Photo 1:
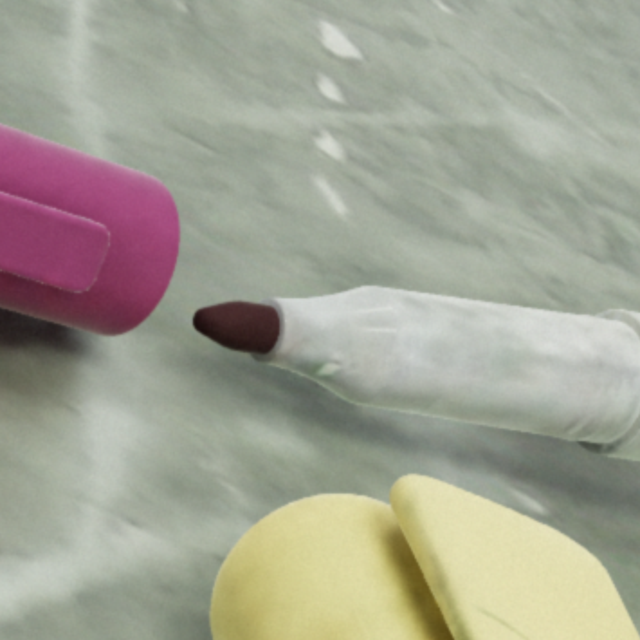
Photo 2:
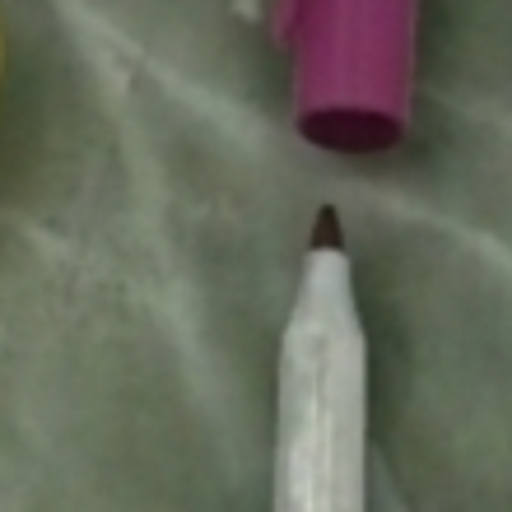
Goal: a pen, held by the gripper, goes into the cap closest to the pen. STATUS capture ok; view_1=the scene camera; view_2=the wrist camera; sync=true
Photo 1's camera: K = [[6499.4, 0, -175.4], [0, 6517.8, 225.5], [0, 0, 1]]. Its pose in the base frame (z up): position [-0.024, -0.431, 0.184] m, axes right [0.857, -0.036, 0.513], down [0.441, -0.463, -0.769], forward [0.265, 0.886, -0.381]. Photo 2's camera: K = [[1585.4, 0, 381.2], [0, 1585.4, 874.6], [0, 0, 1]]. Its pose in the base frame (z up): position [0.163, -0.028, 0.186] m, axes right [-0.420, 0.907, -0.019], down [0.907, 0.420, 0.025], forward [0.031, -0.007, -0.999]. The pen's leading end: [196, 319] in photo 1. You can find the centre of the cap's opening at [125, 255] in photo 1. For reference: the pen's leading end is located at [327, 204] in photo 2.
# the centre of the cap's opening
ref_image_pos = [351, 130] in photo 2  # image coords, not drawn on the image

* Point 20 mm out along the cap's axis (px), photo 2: [342, 342]
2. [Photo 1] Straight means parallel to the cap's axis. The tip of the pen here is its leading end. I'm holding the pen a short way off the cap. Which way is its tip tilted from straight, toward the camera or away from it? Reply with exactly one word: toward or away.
away
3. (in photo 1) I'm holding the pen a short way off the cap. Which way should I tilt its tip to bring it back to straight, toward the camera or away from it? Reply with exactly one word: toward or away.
toward
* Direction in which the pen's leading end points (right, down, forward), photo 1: [-0.83, -0.13, -0.55]
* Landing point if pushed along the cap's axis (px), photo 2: [330, 138]
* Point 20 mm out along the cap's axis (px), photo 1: [352, 325]
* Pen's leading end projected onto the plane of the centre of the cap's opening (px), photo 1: [122, 297]
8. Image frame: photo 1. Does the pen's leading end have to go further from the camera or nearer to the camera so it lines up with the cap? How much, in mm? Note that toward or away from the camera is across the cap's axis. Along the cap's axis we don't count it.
Further, 1 mm
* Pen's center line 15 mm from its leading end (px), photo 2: [323, 354]
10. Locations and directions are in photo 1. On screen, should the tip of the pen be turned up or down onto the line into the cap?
up
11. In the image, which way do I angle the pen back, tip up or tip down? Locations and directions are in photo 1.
Tip up
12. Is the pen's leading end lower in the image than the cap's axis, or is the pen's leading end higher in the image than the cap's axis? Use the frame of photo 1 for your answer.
Lower
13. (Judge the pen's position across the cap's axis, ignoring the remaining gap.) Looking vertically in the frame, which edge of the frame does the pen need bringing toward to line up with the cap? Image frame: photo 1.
The top edge
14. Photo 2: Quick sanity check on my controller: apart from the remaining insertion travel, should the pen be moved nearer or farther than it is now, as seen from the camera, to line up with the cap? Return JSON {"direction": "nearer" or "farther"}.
{"direction": "nearer"}
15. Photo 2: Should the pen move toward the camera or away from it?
toward
